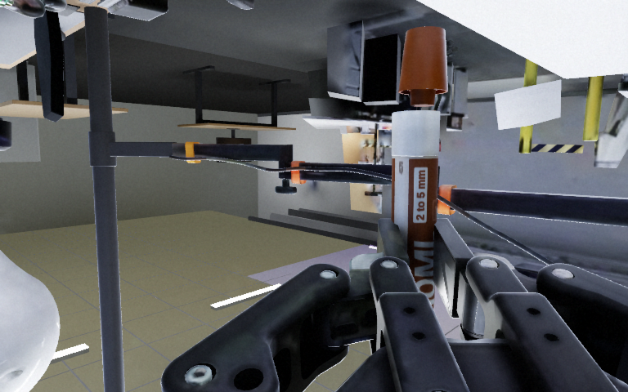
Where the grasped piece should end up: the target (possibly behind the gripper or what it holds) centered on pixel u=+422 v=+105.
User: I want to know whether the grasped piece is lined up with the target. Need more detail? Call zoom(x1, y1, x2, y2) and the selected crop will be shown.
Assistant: zoom(350, 60, 470, 180)
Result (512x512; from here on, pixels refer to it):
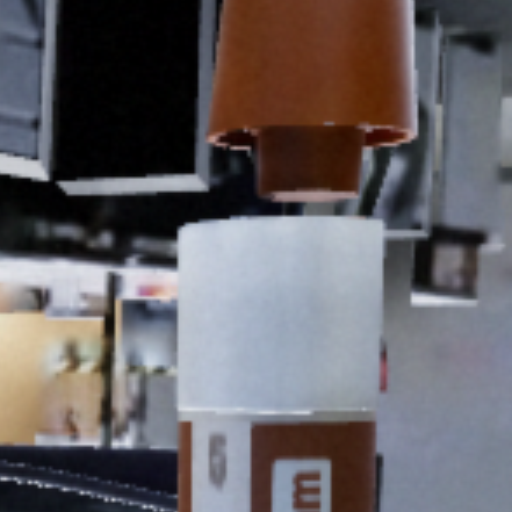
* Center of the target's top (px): (307, 196)
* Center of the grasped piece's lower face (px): (280, 224)
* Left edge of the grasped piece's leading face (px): (179, 226)
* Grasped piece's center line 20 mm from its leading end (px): (275, 448)
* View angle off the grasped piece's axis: 86 degrees
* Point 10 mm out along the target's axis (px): (303, 306)
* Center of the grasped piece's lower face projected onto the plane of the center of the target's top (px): (281, 190)

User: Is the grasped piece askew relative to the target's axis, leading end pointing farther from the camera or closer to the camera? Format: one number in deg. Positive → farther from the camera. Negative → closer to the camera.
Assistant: 0

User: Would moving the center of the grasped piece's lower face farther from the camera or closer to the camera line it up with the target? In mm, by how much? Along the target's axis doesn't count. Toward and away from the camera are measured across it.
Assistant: Hard to tell from this view: somewhere between 3.0 mm farther and 17.0 mm farther. I'd look again from closer, or from another side.
